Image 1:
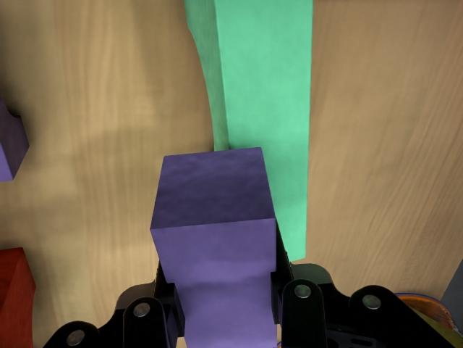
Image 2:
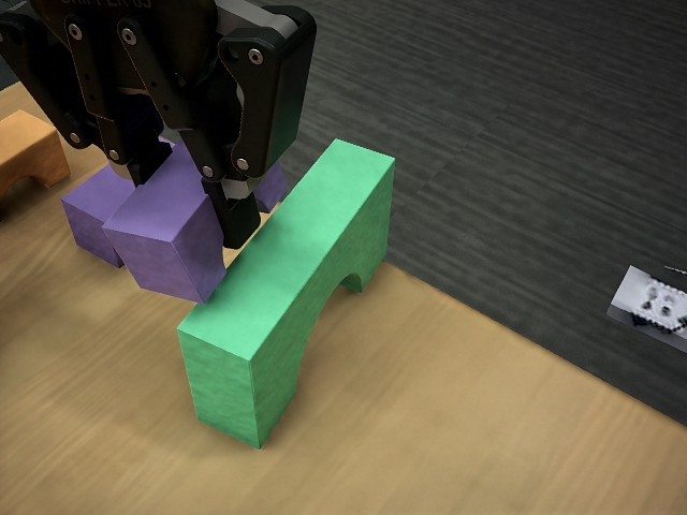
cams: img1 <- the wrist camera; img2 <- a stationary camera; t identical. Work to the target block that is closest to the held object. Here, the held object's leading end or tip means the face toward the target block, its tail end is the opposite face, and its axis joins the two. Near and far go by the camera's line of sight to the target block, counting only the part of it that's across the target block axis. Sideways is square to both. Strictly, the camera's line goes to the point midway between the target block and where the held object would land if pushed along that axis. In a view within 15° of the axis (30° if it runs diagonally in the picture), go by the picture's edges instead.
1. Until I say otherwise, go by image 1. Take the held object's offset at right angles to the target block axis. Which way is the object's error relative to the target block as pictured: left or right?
Left
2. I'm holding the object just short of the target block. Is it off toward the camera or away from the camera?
It's off away from the camera.
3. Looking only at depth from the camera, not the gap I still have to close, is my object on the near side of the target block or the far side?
It's on the far side.
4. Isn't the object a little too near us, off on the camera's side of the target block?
No
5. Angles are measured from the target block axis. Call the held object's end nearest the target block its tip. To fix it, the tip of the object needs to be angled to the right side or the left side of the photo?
It needs to be angled to the left side.
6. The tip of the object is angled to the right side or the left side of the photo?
It is angled to the right side.
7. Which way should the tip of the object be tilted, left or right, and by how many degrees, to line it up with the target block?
Left, 14.2 degrees
